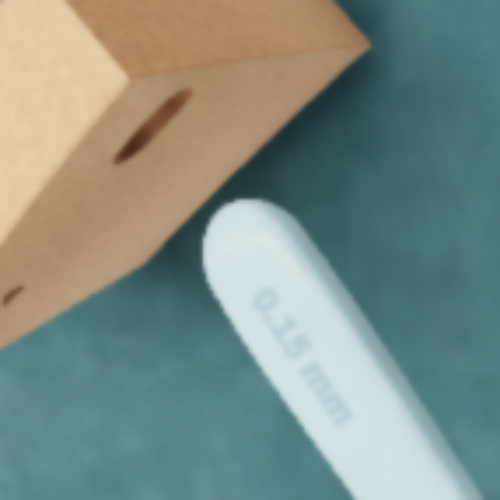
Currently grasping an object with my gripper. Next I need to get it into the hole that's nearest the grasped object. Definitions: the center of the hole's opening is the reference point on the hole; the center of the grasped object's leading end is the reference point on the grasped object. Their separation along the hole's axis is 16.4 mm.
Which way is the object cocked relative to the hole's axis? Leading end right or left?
right

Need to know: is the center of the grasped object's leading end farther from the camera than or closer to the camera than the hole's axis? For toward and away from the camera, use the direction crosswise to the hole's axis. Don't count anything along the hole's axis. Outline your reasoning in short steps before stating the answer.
Leading end at x=223, y=207, hole at x=153, y=126
Gap along the axis ≈ 16.4 mm
Pushed straight in, it lands at x=146, y=114
Its miss has a component of 13.8 px closer to the camera
Scale that way ≈ 1.94 px/mm
Offset = 13.8 / 1.94 = 7.1 mm
So: closer

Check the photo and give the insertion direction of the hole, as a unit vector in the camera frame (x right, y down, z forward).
[-0.63, -0.76, -0.16]

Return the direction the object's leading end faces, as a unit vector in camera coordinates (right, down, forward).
[-0.54, -0.83, -0.15]

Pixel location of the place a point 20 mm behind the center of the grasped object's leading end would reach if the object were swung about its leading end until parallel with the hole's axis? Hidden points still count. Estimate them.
x=322, y=325
